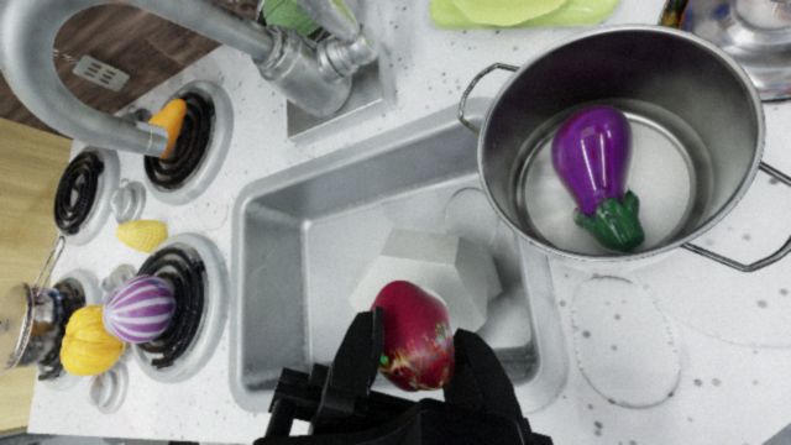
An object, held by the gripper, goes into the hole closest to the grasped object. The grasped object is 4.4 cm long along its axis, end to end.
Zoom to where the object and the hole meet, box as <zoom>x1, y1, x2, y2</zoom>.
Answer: <zoom>270, 85, 630, 445</zoom>
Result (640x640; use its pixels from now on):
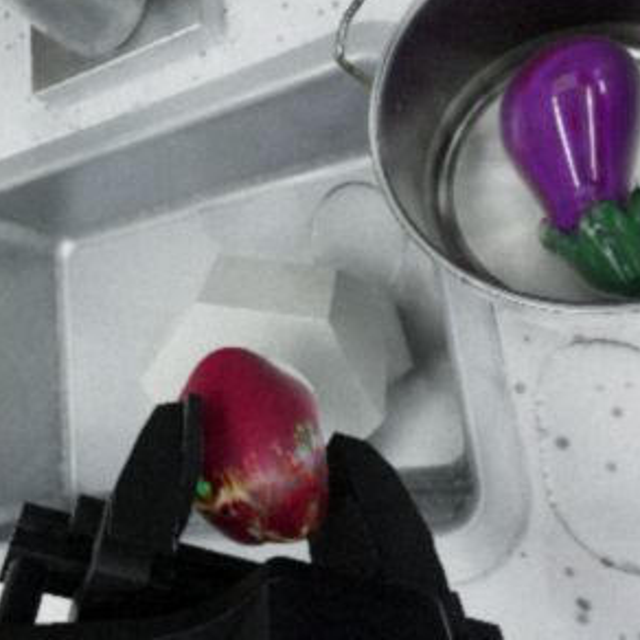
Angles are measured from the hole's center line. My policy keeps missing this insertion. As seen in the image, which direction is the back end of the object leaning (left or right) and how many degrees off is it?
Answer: Right, 13 degrees
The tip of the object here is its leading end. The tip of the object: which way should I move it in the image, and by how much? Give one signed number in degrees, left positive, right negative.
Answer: -13°
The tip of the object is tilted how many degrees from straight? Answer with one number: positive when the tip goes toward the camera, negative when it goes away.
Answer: -14°
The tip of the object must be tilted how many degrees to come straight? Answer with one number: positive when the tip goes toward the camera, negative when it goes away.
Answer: +14°
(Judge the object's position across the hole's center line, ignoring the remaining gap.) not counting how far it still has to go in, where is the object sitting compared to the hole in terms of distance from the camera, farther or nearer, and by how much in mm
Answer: nearer, 26 mm
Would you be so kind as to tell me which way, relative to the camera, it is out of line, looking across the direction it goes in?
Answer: Toward the camera
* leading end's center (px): (244, 415)
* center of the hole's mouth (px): (257, 402)
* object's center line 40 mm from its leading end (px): (257, 515)
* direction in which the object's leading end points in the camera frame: [-0.04, -0.31, 0.95]
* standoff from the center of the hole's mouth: 35 mm
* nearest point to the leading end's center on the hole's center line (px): (235, 481)
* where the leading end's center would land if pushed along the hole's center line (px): (266, 340)
